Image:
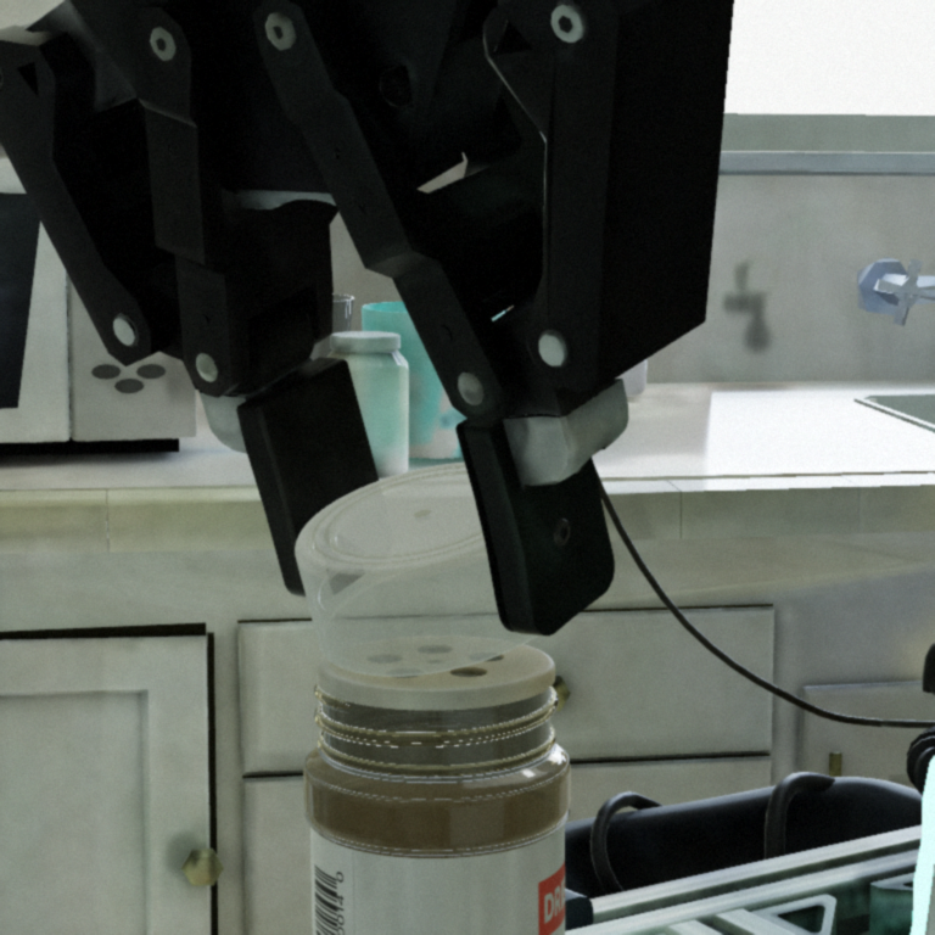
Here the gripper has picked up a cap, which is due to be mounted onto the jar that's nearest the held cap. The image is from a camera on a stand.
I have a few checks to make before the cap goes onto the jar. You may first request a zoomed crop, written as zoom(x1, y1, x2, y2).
zoom(240, 400, 660, 820)
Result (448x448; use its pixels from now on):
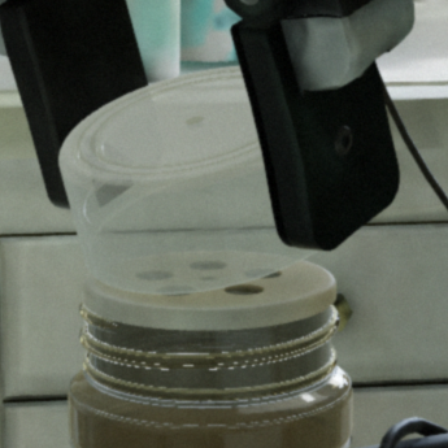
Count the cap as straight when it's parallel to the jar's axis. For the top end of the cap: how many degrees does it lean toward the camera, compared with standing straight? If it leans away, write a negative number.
+13°
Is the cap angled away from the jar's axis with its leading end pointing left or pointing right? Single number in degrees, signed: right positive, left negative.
12
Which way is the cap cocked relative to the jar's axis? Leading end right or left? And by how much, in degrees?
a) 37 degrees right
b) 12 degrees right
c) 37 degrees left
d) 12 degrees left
b
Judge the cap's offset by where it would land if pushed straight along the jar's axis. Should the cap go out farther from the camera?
No
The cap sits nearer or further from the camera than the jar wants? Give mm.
Further, 3.9 mm.
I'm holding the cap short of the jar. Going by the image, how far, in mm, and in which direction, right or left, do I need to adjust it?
1.9 mm, left
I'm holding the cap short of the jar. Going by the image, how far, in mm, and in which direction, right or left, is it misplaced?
1.9 mm, right
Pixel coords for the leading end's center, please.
x=220, y=225
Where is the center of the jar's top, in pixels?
x=209, y=277
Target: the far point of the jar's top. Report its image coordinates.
x=209, y=249
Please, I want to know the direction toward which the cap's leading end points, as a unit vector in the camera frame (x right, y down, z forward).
[0.21, 0.91, 0.35]
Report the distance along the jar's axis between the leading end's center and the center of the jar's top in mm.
7.4 mm
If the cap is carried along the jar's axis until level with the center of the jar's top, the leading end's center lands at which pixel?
x=221, y=271
